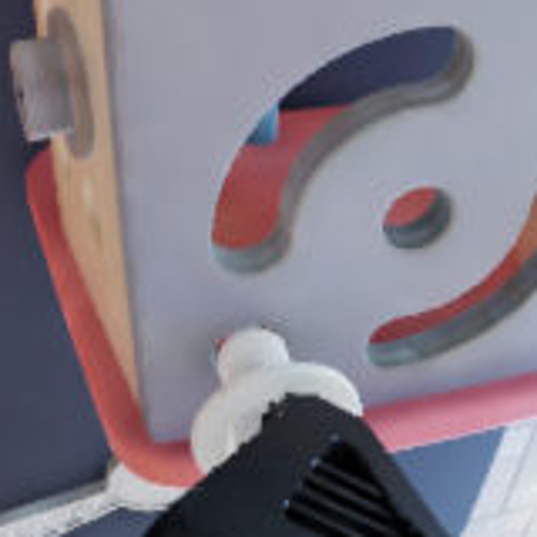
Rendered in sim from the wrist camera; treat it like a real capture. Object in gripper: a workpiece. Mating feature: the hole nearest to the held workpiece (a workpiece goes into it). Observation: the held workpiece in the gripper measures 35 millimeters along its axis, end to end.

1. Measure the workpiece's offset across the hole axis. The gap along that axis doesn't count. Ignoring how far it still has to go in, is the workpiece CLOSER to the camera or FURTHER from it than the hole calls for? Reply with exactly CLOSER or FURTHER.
CLOSER
